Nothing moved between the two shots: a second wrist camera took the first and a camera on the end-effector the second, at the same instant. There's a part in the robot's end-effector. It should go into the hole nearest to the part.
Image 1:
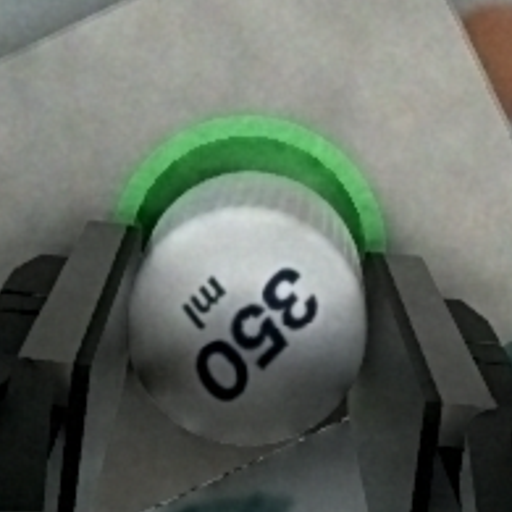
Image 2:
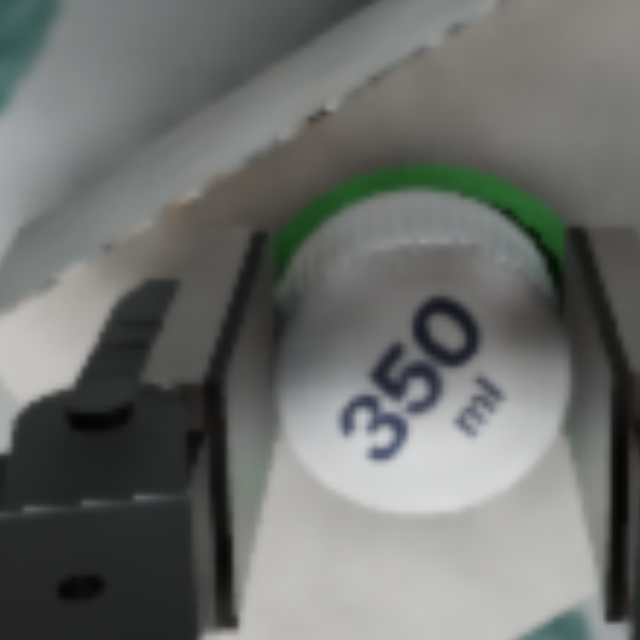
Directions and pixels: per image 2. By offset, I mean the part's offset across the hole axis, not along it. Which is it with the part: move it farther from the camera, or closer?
Move it farther from the camera, 2.5 mm.

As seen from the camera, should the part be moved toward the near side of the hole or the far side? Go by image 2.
far

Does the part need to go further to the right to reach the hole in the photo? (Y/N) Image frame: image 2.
Y
